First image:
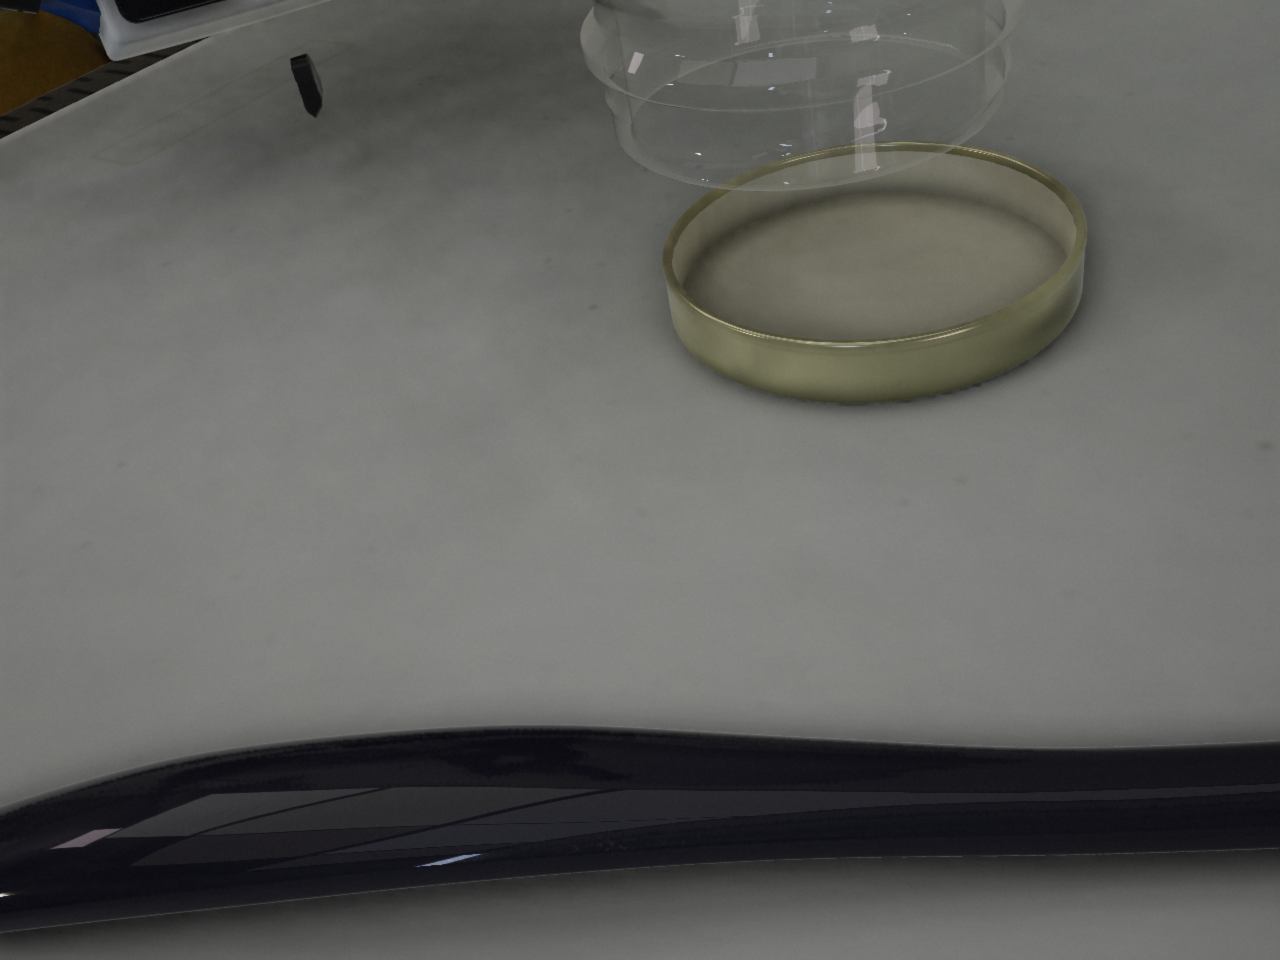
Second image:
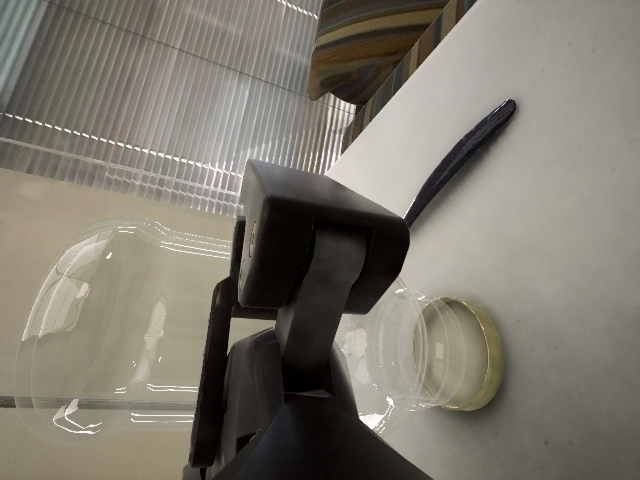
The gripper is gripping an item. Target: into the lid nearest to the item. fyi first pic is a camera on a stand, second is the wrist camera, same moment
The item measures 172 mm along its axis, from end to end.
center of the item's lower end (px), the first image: (805, 107)
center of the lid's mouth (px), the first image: (867, 230)
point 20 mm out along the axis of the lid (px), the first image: (862, 110)
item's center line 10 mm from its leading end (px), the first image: (800, 42)
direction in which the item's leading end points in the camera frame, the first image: [0.15, 0.78, 0.60]
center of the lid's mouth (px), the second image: (444, 349)
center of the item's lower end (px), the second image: (427, 347)
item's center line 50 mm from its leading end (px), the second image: (348, 339)
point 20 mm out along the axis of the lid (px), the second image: (417, 346)
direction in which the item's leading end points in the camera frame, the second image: [0.94, 0.19, 0.29]
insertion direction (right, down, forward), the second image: [0.94, 0.20, 0.29]
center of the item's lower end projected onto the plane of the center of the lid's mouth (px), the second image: (455, 350)
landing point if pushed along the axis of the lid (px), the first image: (814, 224)
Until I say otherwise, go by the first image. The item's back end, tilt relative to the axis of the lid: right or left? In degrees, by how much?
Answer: 0°
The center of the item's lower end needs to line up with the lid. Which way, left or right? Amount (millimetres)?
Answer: right, 8 mm
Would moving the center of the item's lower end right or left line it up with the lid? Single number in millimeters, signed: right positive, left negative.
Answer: 8
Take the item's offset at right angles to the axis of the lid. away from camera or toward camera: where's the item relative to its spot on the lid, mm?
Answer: away from camera, 4 mm
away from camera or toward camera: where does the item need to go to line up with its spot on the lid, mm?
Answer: toward camera, 4 mm
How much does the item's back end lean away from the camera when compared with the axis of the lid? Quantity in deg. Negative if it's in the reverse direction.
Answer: 1
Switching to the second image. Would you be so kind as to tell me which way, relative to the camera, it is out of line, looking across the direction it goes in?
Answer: Toward the camera
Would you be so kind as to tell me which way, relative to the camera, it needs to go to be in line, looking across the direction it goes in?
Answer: Away from the camera
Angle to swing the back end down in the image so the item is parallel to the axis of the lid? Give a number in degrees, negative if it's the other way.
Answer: -1
